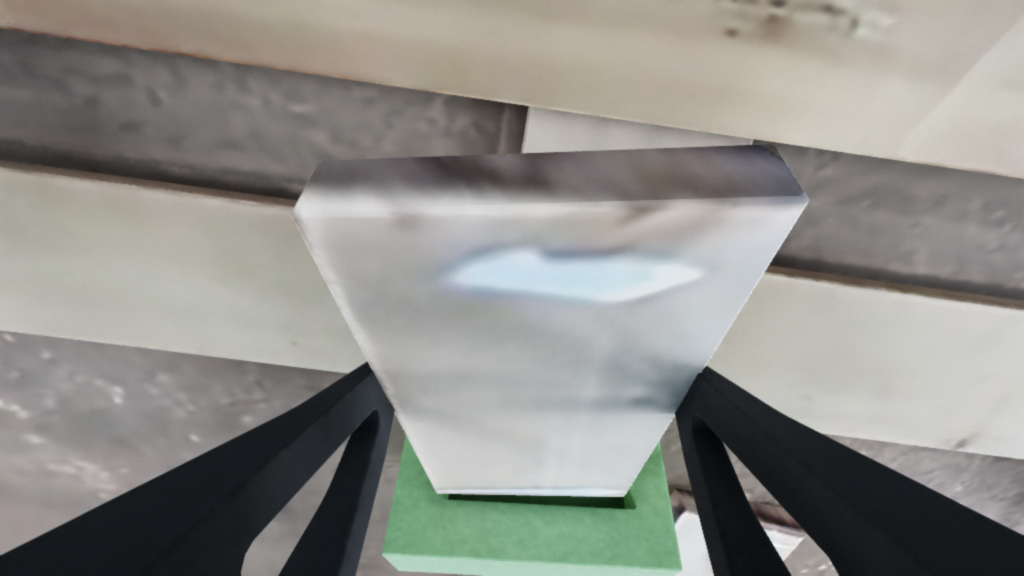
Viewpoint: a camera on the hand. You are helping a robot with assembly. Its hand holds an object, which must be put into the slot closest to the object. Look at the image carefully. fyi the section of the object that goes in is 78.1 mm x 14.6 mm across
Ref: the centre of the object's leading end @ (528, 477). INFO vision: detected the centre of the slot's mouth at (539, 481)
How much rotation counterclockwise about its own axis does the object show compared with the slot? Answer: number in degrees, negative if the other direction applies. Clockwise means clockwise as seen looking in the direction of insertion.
1
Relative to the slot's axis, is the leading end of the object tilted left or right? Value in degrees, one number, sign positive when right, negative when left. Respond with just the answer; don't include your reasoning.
3
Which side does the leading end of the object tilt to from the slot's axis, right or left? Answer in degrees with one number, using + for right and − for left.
3
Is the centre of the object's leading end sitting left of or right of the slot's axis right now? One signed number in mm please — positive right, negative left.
-4.9
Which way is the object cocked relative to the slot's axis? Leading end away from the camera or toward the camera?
Away
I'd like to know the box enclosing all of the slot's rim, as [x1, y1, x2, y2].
[442, 455, 637, 509]
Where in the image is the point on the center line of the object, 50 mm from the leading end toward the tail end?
(528, 432)
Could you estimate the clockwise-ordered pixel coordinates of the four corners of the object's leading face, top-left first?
(440, 458), (618, 462), (623, 498), (435, 494)
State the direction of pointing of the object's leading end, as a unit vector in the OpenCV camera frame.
[0.03, 0.64, 0.77]
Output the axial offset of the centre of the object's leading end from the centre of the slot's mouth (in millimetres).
5.1 mm
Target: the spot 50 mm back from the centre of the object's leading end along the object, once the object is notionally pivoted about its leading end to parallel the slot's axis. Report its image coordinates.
(537, 430)
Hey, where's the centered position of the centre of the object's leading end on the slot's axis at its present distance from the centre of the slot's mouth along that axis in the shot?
(540, 478)
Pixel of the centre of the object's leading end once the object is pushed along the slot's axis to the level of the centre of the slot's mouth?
(528, 481)
